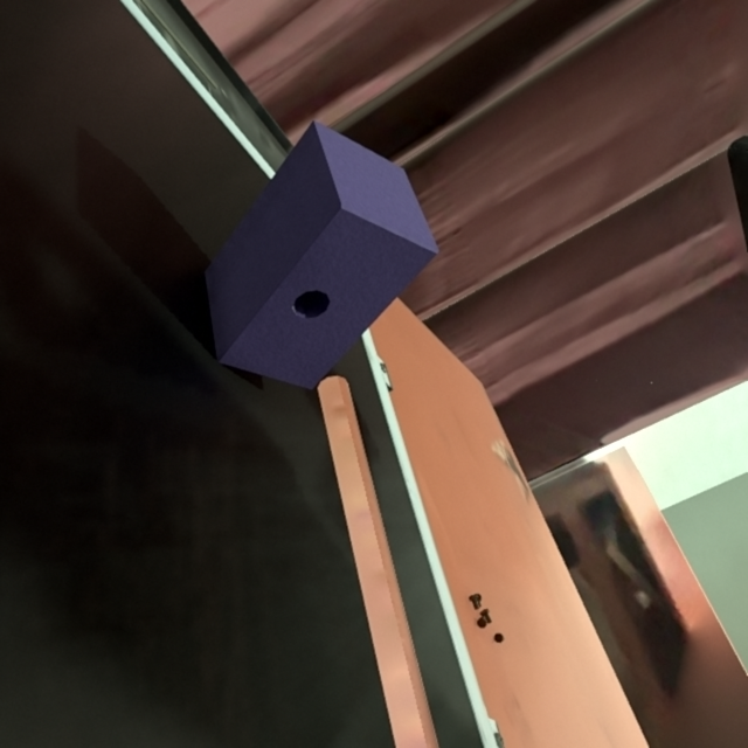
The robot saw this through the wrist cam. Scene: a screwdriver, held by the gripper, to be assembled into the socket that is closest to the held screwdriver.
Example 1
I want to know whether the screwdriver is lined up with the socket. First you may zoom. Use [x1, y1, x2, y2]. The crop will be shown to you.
[150, 230, 460, 540]
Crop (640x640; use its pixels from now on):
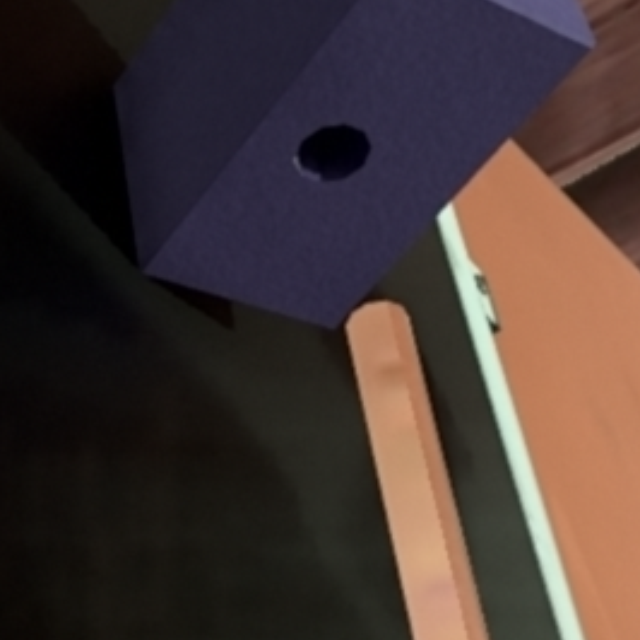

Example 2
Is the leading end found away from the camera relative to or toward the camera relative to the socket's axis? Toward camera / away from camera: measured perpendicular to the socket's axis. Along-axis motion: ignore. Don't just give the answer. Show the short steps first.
Leading end at (376, 321), socket at (333, 153)
Gap along the axis ≈ 19.3 mm
Pushed straight in, it lands at (340, 180)
Its miss has a component of 27.7 px away from the camera
Scale that way ≈ 6.79 px/mm
Offset = 27.7 / 6.79 = 4.1 mm
Answer: away

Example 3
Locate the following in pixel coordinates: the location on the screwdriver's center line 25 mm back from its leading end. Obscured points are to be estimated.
(433, 536)

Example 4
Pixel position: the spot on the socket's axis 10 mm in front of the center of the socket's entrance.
(351, 224)

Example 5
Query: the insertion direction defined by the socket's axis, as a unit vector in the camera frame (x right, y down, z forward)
[-0.23, -0.75, 0.62]

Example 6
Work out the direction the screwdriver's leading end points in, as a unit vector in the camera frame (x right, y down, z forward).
[-0.23, -0.73, 0.64]

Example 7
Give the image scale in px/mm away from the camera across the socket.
6.9

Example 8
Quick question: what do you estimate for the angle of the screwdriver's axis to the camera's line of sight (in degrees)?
50 deg

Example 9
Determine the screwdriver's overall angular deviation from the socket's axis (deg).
2 deg
